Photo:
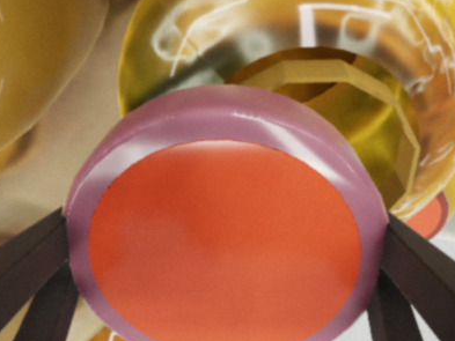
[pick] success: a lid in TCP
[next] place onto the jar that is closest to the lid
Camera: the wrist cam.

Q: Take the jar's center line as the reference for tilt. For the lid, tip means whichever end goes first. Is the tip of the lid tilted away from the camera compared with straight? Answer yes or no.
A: yes
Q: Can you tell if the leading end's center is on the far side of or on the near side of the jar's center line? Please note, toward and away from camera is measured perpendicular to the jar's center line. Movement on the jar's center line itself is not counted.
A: Near side
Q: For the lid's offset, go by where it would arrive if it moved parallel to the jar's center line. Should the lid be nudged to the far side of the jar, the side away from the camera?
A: Yes
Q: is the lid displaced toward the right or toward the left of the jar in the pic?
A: toward the left
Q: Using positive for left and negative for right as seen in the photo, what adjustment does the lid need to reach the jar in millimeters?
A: -24 mm
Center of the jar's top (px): [310, 172]
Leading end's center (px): [225, 221]
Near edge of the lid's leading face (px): [204, 83]
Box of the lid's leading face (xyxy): [81, 84, 372, 327]
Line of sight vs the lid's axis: 36°
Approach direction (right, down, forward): [0.03, -0.50, 0.86]
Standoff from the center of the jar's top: 22 mm
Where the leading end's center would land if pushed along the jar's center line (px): [227, 168]
